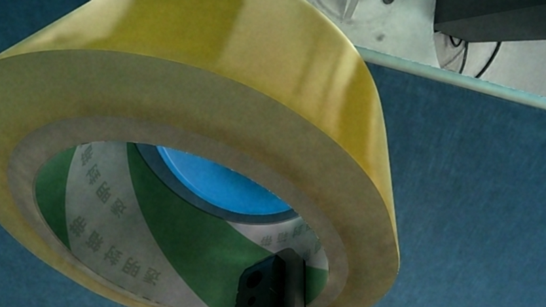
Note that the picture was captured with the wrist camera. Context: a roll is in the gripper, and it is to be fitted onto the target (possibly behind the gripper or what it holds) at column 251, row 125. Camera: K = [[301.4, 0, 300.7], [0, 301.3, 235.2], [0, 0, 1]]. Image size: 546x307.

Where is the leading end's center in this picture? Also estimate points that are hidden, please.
[235, 155]

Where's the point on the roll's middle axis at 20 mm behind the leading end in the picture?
[219, 194]

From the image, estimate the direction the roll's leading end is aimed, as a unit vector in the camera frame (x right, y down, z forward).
[0.12, -0.78, 0.61]

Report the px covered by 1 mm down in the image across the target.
2.1

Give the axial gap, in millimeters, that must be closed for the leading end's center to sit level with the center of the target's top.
Unclear from nearly end-on: roughly 46 to 63 mm. A look from the side would settle it.

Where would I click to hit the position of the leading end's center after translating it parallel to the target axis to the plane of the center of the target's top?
[251, 125]

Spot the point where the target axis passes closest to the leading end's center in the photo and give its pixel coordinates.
[234, 154]

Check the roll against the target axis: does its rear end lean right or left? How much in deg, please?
8.1° left

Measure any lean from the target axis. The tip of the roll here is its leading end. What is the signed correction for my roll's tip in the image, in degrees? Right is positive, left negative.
-8.1°

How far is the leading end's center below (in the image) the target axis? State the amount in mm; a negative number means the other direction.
0

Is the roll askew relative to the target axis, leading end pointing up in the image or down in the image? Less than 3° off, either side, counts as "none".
Up

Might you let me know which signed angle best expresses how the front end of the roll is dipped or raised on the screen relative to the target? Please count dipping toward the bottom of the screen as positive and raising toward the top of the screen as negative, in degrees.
-20.1°
